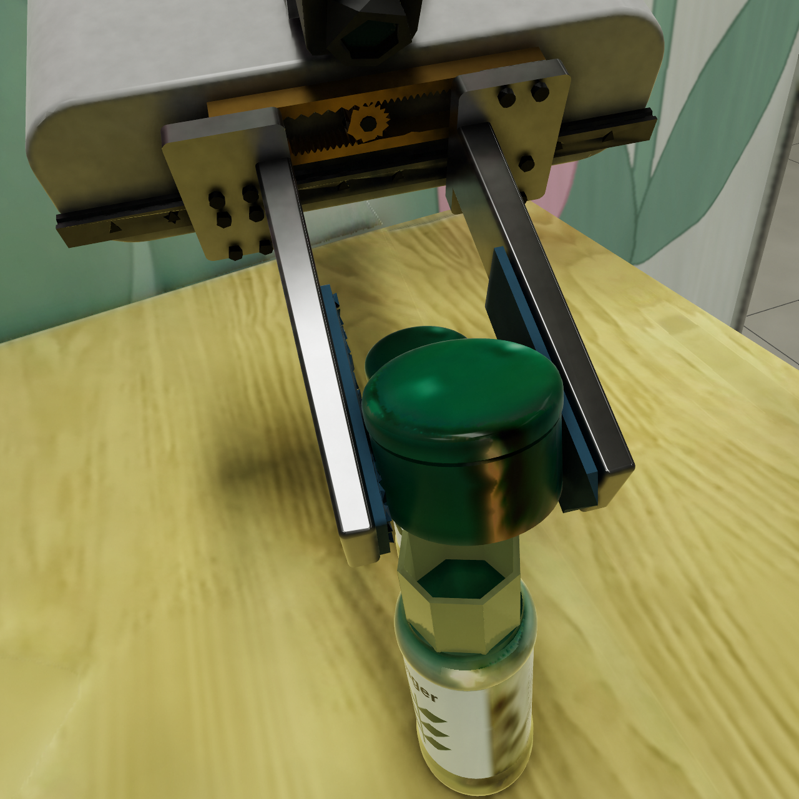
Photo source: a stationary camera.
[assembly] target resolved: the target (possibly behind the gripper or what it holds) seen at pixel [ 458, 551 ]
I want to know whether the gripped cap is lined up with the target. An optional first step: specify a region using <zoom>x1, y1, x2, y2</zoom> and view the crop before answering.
<zoom>300, 370, 710, 780</zoom>
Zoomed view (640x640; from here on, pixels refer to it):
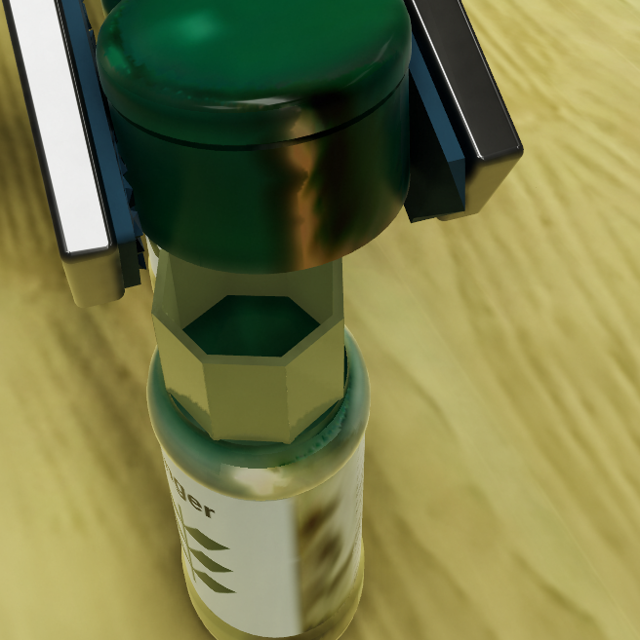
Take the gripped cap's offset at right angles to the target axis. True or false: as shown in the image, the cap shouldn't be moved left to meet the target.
False
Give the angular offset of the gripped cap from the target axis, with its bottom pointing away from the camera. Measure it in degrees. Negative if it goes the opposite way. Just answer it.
-9
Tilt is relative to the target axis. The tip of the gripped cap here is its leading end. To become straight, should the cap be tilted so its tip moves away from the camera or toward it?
It should be tilted so its tip moves away from the camera.
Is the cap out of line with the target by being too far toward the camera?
Yes
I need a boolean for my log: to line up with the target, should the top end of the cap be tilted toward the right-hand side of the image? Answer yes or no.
yes
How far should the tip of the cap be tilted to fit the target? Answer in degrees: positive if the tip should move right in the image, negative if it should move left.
-2°
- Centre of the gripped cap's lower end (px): (266, 177)
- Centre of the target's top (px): (247, 283)
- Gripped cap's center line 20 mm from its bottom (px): (250, 39)
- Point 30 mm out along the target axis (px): (234, 135)
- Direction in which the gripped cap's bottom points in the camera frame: [0.14, 0.85, 0.51]
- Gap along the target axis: 27.1 mm
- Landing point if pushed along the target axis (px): (274, 309)
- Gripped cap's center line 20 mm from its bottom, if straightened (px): (258, 54)
